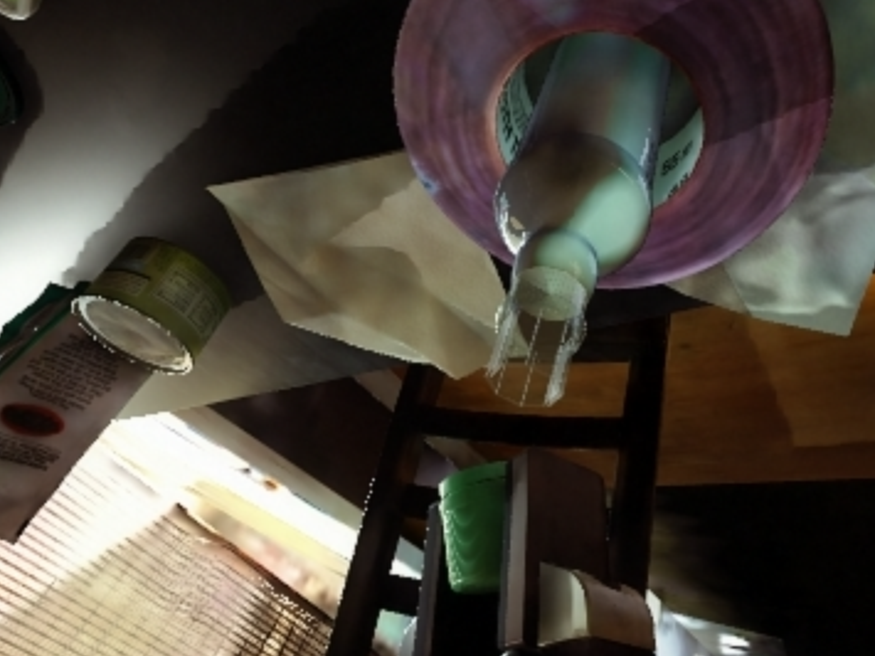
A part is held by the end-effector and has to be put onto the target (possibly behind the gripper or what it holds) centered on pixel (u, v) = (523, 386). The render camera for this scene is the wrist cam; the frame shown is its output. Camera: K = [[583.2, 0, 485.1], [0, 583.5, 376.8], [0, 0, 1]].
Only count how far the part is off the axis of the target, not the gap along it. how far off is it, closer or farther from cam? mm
closer, 4 mm

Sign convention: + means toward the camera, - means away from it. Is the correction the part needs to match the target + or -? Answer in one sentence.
The correction is -.

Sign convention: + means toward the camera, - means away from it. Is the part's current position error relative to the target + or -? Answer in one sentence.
The error is +.

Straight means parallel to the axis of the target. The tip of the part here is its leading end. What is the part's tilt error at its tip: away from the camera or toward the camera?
The tip is off by 6° toward the camera.

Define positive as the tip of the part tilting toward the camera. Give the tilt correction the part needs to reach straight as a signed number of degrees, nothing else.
-6

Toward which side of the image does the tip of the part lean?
Left

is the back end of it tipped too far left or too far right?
right

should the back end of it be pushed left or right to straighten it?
left
